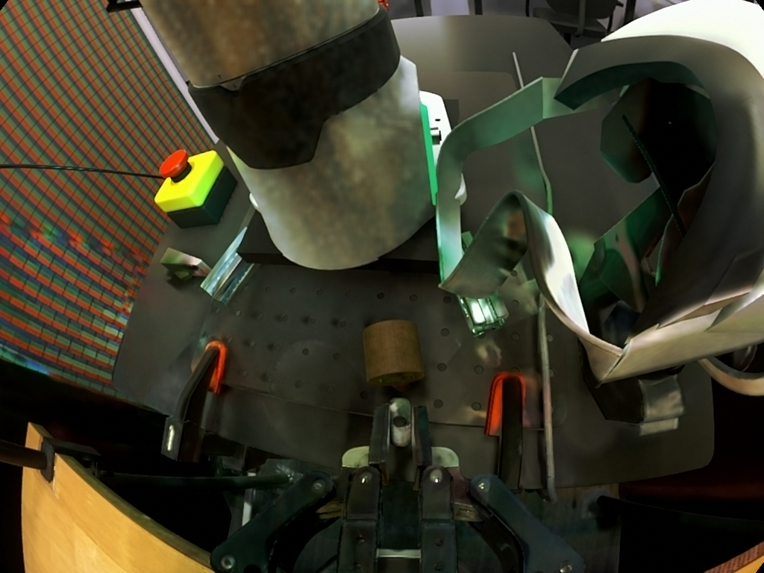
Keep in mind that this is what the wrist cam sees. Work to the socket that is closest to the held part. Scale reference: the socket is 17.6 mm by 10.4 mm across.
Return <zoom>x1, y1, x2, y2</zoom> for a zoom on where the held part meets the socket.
<zoom>330, 360, 440, 470</zoom>
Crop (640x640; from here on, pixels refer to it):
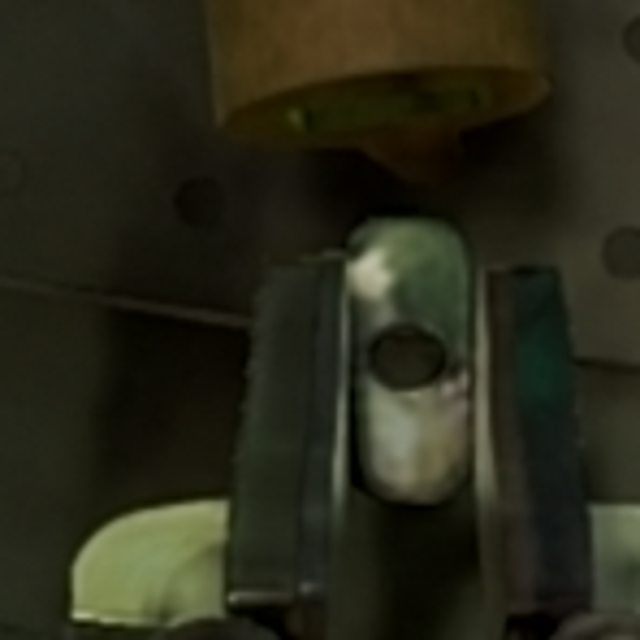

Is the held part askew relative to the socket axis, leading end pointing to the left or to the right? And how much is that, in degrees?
right, 6°

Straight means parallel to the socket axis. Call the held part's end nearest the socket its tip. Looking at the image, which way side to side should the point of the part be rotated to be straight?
Left

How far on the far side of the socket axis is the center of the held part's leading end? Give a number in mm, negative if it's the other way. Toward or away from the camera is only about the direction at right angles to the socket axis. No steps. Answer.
-3.7

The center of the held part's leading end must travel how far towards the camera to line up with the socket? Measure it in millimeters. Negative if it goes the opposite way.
-3.7

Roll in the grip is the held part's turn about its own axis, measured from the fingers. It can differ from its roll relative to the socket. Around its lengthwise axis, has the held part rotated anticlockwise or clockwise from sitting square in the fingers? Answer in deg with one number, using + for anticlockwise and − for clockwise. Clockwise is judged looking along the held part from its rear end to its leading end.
-1

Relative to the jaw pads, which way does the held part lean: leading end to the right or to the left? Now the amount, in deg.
left, 2°

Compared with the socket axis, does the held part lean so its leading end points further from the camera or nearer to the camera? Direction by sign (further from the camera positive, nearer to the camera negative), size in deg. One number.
-2

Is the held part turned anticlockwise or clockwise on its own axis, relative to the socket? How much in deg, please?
clockwise, 9°

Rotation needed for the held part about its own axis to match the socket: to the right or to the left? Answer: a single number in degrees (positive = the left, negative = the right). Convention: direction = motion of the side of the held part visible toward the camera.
9

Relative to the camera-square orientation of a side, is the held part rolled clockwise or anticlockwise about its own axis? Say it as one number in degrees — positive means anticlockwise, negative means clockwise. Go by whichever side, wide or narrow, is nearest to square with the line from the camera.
-2

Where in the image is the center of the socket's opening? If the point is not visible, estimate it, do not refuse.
[385, 110]

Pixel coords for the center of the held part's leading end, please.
[404, 219]

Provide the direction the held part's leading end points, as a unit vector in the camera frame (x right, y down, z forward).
[-0.01, -0.89, 0.45]

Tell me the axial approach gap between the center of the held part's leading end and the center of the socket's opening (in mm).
11.3 mm

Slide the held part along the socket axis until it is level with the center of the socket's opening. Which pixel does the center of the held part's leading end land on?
[389, 100]
